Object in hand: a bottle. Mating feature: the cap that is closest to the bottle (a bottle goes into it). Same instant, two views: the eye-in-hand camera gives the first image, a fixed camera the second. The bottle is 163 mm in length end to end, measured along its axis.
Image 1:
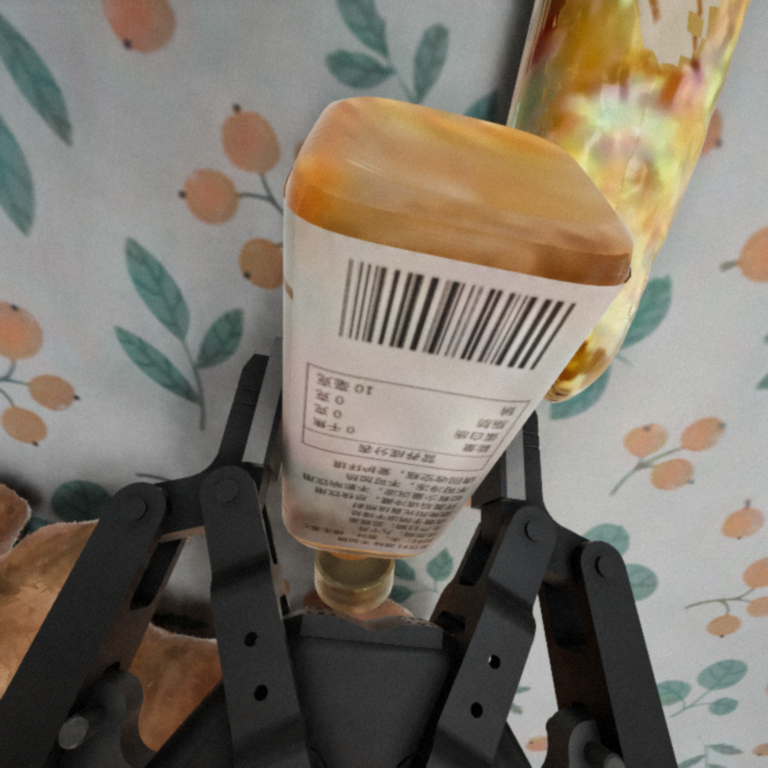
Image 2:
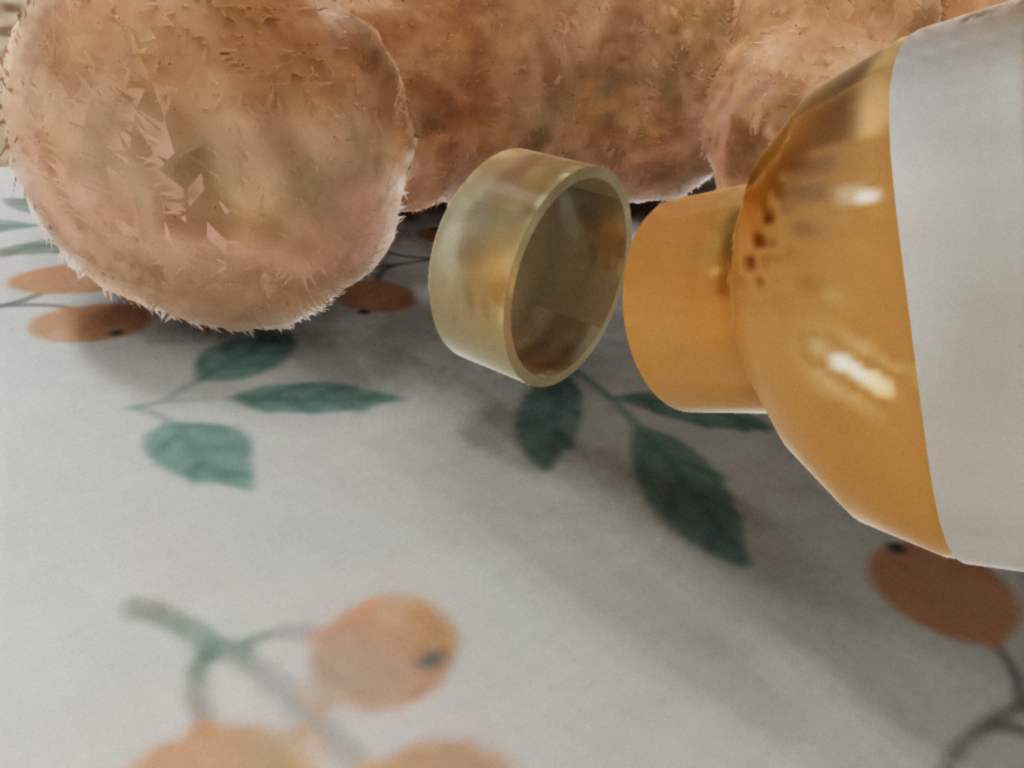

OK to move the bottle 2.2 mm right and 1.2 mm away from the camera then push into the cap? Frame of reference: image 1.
Not yet. Swing the bottle's tail end 6.5 deg left and 23.7 deg away from the camera, pivoting on its leading end. Then make that move, and slide it straight in.
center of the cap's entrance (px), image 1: (355, 554)
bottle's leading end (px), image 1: (352, 522)
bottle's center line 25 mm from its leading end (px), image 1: (359, 497)
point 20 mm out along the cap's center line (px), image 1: (356, 523)
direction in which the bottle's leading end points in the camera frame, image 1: [-0.18, 0.67, 0.72]
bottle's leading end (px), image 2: (690, 305)
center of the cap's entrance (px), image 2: (573, 280)
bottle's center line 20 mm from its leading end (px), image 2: (805, 294)
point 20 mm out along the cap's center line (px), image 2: (674, 313)
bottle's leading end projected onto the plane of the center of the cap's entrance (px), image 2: (580, 271)
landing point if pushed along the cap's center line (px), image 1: (350, 556)

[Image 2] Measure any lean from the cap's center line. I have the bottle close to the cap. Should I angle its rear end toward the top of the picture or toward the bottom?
Bottom

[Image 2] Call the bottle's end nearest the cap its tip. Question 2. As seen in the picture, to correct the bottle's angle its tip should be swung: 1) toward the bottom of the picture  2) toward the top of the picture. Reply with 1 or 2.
2

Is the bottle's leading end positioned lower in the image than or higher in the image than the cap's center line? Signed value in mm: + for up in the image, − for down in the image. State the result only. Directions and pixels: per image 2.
2.0

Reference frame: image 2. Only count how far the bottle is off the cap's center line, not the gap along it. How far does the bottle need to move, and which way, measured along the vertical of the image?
2.0 mm toward the bottom
